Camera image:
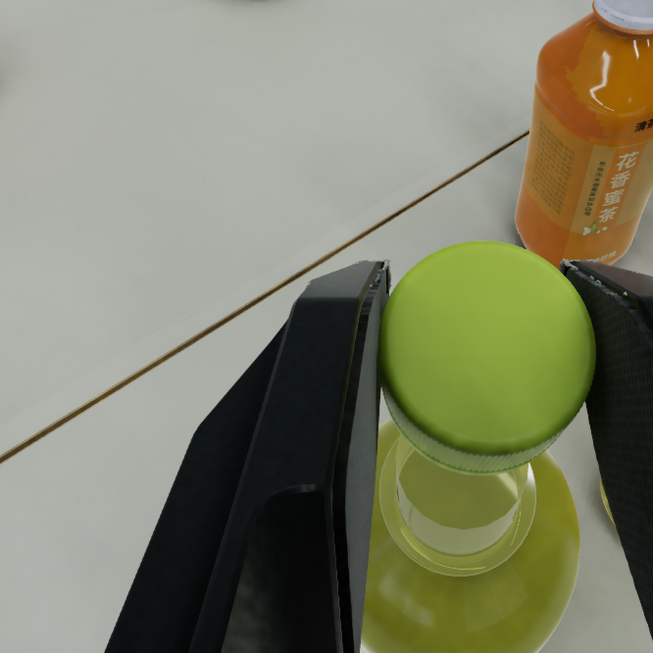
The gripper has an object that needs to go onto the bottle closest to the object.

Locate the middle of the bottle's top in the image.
(462, 456)

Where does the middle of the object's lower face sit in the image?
(477, 372)

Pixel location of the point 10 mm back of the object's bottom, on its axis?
(482, 354)

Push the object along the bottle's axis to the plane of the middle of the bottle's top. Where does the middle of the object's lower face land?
(468, 439)

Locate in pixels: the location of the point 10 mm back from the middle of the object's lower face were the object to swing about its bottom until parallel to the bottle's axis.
(482, 340)

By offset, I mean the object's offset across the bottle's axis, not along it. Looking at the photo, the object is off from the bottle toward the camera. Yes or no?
No

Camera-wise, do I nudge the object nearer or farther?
nearer

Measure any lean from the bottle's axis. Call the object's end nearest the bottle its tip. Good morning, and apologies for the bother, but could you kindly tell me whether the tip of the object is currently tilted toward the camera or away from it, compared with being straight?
Away

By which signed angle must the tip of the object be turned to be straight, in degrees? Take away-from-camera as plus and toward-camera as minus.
-11°

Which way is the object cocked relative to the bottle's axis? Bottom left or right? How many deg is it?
2° left

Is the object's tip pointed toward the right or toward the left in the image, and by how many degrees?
Toward the left, 2°

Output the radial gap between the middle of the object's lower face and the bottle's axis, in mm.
3.3
